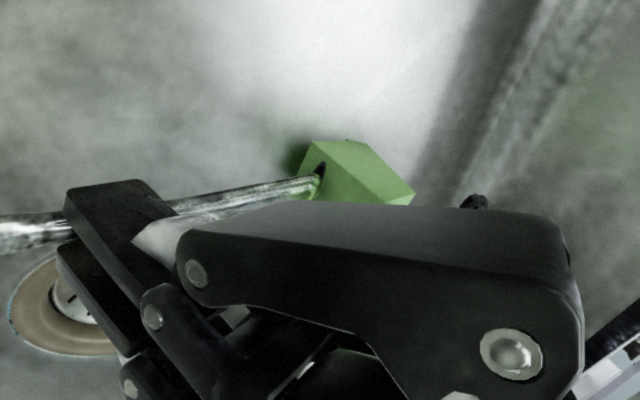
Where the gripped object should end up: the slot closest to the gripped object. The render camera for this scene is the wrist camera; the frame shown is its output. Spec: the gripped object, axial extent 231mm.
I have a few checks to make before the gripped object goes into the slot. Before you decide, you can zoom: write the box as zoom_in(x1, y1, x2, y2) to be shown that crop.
zoom_in(210, 120, 380, 290)
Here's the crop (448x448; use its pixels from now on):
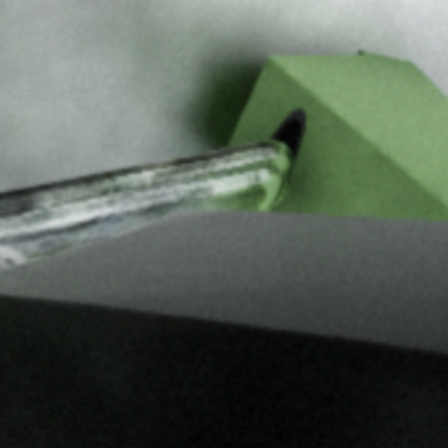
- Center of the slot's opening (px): [273, 167]
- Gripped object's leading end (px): [284, 186]
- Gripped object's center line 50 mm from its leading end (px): [76, 217]
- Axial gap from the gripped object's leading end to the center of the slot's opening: 2.3 mm
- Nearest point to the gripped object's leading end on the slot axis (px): [265, 168]
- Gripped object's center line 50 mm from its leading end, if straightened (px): [75, 224]
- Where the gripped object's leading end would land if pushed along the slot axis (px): [292, 184]

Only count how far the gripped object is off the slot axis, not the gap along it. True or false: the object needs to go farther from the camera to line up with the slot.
True

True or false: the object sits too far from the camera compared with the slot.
False

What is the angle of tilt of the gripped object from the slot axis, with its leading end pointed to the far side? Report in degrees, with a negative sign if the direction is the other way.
+1

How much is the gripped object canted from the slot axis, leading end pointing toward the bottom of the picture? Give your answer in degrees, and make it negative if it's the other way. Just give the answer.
+1
